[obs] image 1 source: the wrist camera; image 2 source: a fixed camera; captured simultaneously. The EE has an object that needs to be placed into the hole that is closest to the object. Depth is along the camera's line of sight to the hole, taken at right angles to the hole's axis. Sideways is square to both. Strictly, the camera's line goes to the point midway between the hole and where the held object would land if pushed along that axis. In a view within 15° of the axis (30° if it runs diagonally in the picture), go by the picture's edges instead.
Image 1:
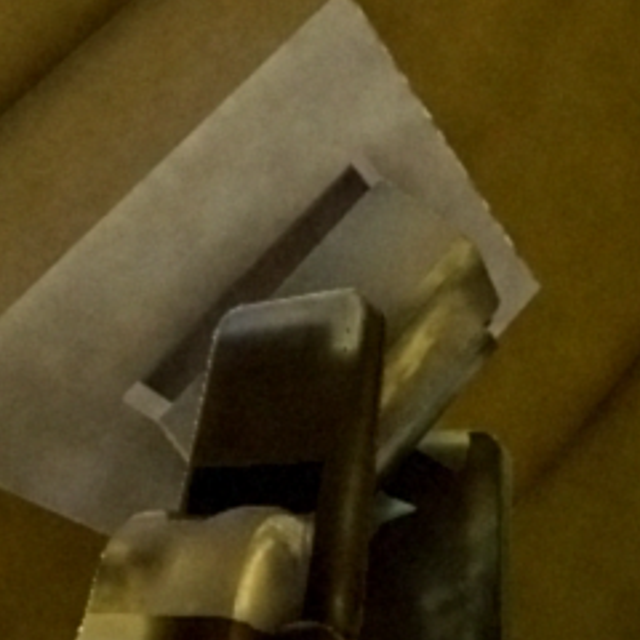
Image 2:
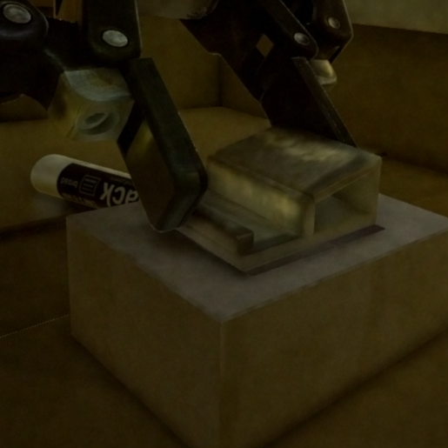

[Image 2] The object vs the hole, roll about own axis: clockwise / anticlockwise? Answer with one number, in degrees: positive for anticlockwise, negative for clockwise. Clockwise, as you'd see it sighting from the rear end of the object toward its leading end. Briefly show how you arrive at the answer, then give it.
Across its leading end, its midline runs from (190, 240) to (325, 201)
Matched to the hole, that would run from (190, 240) to (325, 201)
So it's rolled about 0°
Final answer: 0
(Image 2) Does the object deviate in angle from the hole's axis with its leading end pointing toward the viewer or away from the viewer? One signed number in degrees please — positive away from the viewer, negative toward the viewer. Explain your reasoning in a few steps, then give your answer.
If it were straight, the object would be seen about 69° from end-on
It's seen about 67° from end-on
Its rear end leans 69 - 67 = 2° toward the viewer, so its leading end points away from the viewer
Final answer: +2
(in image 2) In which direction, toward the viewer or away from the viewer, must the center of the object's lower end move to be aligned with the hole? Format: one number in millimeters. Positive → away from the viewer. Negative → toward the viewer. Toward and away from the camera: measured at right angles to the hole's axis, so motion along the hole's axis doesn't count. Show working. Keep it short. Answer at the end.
Image 2: leading end at (265, 218), hole at (273, 224)
Image 1: leading end at (340, 356), hole at (322, 340)
Let g be the gap along the axis, d the offset away from image 2's camera, and s the offset to the right in image 2
s ≈ -2.1 mm
In image 2 it looks 1.5 mm out along the axis: 0.93 g + 0.37 d = 1.5
In image 1 it looks 0.2 mm across the axis (right is positive): -0.82 d + 0.57 s = 0.2
Solving: g = 2.3 mm, d = -1.7 mm
Final answer: +1.7
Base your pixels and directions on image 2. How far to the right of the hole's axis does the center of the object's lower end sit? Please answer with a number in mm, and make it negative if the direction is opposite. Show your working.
Leading end at (265, 218), hole at (273, 224)
Gap along the axis ≈ 2.3 mm
Pushed straight in, it lands at (264, 226)
Its miss has a component of 8.0 px to the left
Scale that way ≈ 3.85 px/mm
Offset = 8.0 / 3.85 = 2.1 mm
Final answer: -2.1
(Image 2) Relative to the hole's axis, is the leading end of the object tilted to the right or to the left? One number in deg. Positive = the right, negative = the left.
0
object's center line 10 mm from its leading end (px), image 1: (382, 395)
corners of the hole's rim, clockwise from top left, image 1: (362, 151), (473, 297), (288, 503), (119, 399)
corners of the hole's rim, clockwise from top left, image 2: (152, 219), (287, 188), (387, 228), (252, 276)
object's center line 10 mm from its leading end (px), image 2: (266, 183)
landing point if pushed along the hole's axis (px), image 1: (331, 347)
